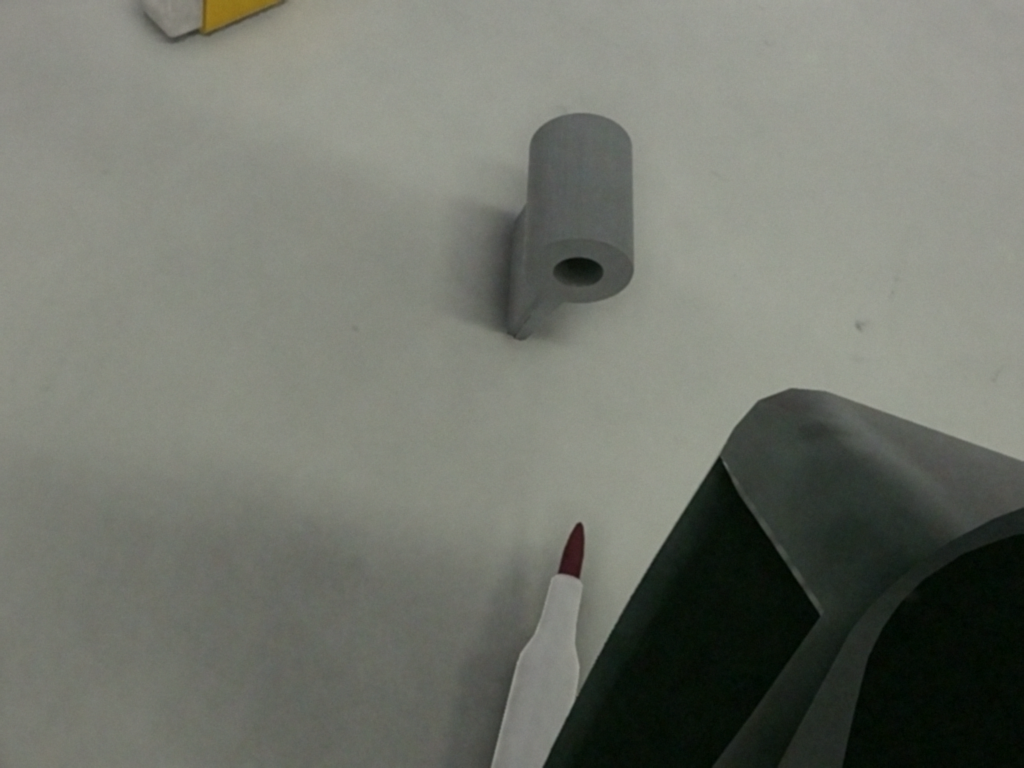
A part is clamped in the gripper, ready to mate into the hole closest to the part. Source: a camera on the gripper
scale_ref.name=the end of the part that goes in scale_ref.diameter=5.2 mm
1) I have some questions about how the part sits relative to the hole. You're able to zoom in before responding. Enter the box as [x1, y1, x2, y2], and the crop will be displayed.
[220, 158, 830, 768]
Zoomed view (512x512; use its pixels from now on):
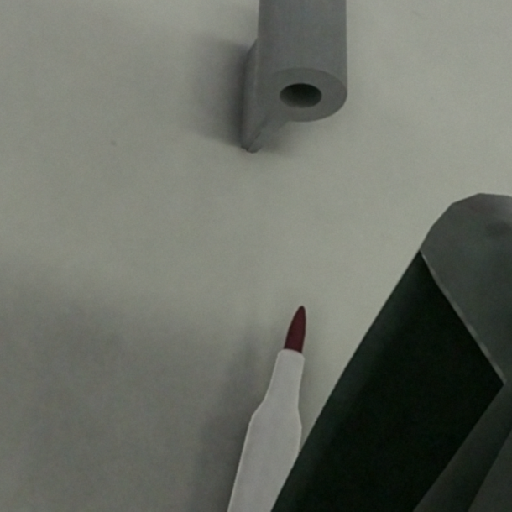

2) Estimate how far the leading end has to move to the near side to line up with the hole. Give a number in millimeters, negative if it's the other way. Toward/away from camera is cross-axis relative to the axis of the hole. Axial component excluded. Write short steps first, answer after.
Leading end at (302, 305), hole at (300, 96)
Gap along the axis ≈ 39.0 mm
Pushed straight in, it lands at (305, 124)
Its miss has a component of 28.8 px to the far side
Scale that way ≈ 2.91 px/mm
Offset = 28.8 / 2.91 = 9.9 mm
Answer: 9.9

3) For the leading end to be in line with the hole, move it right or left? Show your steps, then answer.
Leading end at (302, 305), hole at (300, 96)
Gap along the axis ≈ 39.0 mm
Pushed straight in, it lands at (305, 124)
Its miss has a component of 5.0 px right
Scale that way ≈ 5.06 px/mm
Offset = 5.0 / 5.06 = 1.0 mm
Answer: left

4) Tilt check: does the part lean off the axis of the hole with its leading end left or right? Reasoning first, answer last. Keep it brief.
Leading end at (302, 305)
30 mm back along its center line: (265, 476)
If it were straight, that would be at (299, 480)
The difference has a component of 34.9 px left
At about 6.19 px/mm, that's 34.9 / 6.19 = 5.6 mm
Its rear end leans asin(5.6 / 30) = 11° that way, so its leading end points right
Answer: right

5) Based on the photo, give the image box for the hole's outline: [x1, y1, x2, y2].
[279, 83, 321, 108]

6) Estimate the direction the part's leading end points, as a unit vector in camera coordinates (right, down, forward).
[0.24, -0.85, 0.46]

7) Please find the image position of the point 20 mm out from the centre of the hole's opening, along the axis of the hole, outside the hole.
(299, 186)

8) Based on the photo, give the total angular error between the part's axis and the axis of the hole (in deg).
11
